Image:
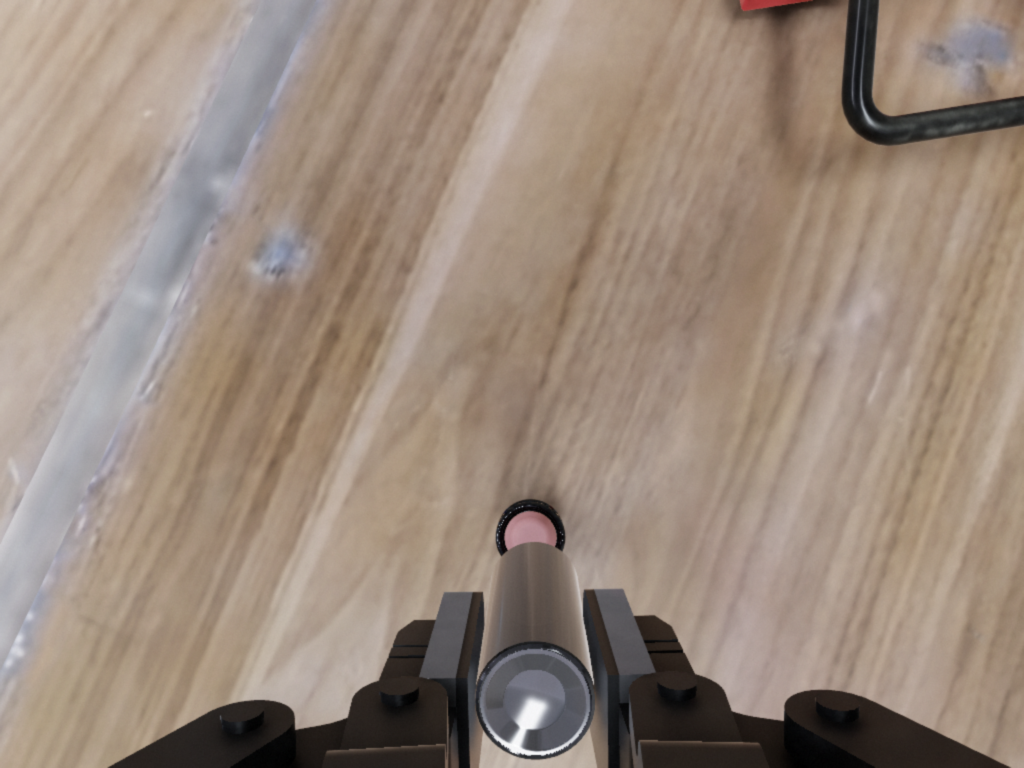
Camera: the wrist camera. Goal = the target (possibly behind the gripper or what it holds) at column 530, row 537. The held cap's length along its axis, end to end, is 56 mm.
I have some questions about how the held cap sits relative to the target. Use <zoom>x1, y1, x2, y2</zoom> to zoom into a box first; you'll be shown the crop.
<zoom>420, 470, 630, 680</zoom>
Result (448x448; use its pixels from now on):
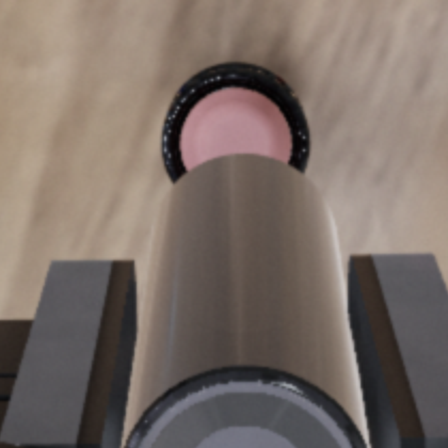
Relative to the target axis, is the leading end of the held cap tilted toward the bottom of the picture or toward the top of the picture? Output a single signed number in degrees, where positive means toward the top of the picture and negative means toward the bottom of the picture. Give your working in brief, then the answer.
Leading end at [244, 244]
30 mm back along its center line: [245, 356]
If it were straight, that would be at [245, 273]
The difference has a component of 83.9 px toward the bottom of the picture
At about 12.33 px/mm, that's 83.9 / 12.33 = 6.8 mm
Its tail end leans asin(6.8 / 30) = 13° that way, so its leading end points toward the top of the picture
Answer: 13
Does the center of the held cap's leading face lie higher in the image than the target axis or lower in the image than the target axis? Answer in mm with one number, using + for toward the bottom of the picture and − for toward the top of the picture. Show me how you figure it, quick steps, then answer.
Leading end at [244, 244], target at [235, 144]
Gap along the axis ≈ 5.1 mm
Pushed straight on, it lands at [243, 241]
Its miss has a component of 96.1 px toward the bottom of the picture
Scale that way ≈ 9.94 px/mm
Offset = 96.1 / 9.94 = 9.7 mm
Answer: 9.7
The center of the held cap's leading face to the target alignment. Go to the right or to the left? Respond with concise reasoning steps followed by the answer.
Leading end at [244, 244], target at [235, 144]
Gap along the axis ≈ 5.1 mm
Pushed straight on, it lands at [243, 241]
Its miss has a component of 8.0 px to the right
Scale that way ≈ 9.76 px/mm
Offset = 8.0 / 9.76 = 0.8 mm
Answer: left
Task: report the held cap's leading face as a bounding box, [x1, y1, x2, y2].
[151, 153, 337, 335]
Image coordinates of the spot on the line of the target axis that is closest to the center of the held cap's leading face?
[235, 146]
